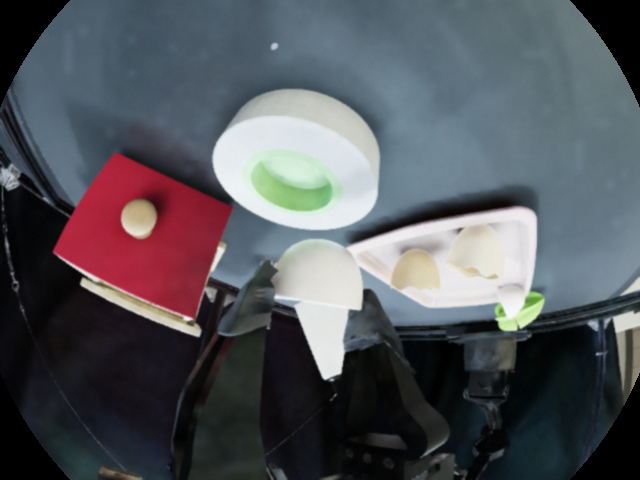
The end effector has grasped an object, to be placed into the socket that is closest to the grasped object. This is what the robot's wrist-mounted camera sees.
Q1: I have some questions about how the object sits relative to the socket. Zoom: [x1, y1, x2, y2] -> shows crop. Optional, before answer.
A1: [230, 140, 510, 420]
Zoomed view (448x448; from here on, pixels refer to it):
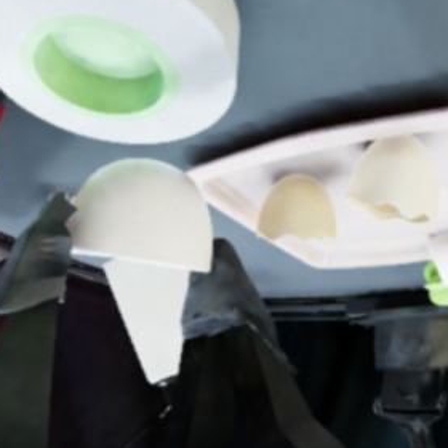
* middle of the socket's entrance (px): (97, 76)
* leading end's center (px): (150, 163)
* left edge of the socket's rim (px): (33, 61)
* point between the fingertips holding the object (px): (142, 218)
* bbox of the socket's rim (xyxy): [33, 27, 164, 114]
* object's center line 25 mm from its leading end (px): (135, 255)
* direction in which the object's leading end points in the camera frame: [0.17, -0.95, 0.27]
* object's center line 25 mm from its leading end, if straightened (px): (132, 252)
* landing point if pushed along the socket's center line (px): (165, 93)

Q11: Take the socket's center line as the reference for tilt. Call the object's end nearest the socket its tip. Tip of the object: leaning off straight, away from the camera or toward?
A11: Toward

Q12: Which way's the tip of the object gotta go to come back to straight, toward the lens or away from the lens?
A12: Away

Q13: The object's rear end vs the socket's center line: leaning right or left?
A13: right
